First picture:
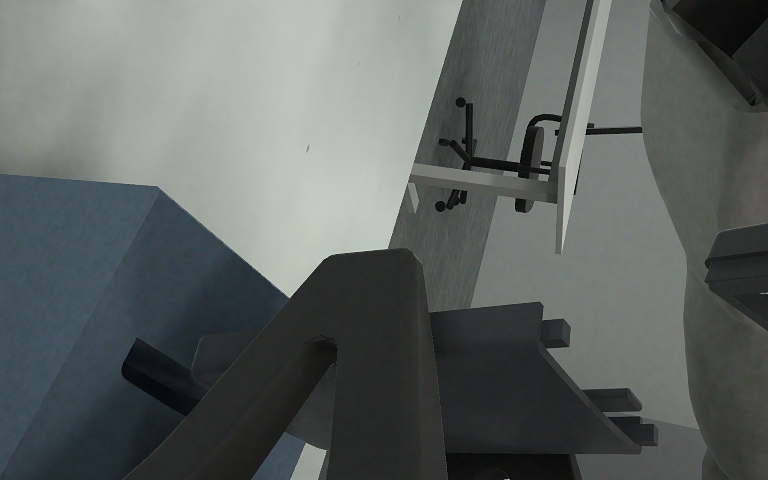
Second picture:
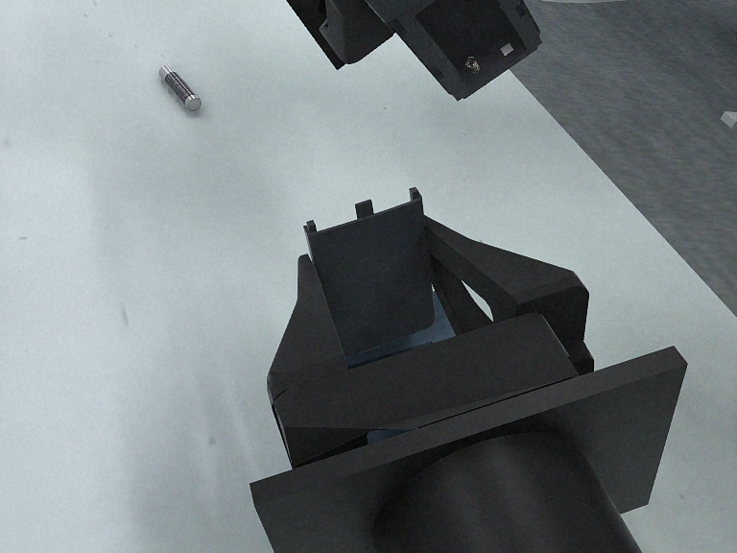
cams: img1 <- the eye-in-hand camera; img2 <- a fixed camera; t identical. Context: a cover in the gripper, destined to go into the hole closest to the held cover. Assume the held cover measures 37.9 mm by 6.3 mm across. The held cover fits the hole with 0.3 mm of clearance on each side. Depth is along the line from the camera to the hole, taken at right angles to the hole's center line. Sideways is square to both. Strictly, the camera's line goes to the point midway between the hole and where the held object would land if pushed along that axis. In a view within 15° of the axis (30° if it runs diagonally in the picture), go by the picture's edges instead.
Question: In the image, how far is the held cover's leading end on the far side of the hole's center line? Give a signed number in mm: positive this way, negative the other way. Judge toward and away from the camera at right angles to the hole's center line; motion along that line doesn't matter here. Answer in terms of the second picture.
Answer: 3.0
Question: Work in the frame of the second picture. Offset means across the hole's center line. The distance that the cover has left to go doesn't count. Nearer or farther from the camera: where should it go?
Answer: nearer
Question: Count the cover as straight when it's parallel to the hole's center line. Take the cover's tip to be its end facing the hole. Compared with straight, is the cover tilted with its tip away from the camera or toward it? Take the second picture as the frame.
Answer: It's tilted with its tip toward the camera.
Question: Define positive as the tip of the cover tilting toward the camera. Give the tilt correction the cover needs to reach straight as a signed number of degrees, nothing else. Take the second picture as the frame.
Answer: -9.6
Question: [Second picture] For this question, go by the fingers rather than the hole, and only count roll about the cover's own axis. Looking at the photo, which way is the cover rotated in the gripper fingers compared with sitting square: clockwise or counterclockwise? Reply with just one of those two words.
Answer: counterclockwise
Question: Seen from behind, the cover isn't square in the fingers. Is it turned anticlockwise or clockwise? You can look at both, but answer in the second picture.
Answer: anticlockwise
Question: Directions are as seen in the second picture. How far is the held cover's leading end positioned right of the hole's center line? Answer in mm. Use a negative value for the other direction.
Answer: -0.5
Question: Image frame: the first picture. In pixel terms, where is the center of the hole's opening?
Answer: [203, 402]
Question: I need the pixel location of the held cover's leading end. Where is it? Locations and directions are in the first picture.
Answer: [261, 402]
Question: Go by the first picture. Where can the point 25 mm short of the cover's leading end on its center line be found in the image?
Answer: [385, 397]
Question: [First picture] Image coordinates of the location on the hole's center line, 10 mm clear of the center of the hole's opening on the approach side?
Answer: [244, 415]
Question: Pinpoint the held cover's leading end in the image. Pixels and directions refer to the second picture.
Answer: [386, 339]
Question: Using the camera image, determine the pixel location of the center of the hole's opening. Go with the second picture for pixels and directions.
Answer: [386, 363]
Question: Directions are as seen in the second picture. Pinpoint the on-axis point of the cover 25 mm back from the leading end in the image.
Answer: [377, 288]
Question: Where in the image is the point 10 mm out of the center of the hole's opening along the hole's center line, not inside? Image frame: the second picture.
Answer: [387, 348]
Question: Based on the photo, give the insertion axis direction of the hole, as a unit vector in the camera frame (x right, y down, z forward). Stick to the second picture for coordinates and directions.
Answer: [-0.01, 0.61, 0.79]
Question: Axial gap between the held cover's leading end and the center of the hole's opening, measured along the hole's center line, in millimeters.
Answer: 11.5 mm
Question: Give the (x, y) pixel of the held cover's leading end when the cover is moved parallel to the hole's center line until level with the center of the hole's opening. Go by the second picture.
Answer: [385, 356]
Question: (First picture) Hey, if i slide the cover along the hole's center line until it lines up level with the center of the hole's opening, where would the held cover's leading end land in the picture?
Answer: [213, 388]
